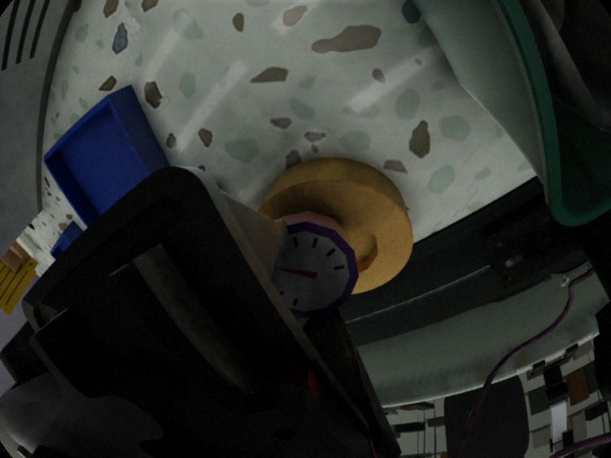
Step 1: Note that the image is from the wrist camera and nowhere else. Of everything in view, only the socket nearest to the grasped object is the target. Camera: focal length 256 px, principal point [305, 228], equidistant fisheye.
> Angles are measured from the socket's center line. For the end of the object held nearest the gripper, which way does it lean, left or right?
right

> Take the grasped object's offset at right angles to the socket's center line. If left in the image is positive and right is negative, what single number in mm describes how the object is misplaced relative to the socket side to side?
+12.6 mm

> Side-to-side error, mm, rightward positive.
-12.6 mm

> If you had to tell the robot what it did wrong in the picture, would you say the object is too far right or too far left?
I'd say it's too far left.

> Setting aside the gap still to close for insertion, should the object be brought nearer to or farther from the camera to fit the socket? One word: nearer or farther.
farther

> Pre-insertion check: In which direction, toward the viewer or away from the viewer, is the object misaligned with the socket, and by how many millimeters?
Toward the viewer, 7.6 mm

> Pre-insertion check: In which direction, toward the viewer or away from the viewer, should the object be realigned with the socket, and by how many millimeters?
Away from the viewer, 7.6 mm

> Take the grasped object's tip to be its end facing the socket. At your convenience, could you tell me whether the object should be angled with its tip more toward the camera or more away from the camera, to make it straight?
Toward

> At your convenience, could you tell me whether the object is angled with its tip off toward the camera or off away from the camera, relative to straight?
Away
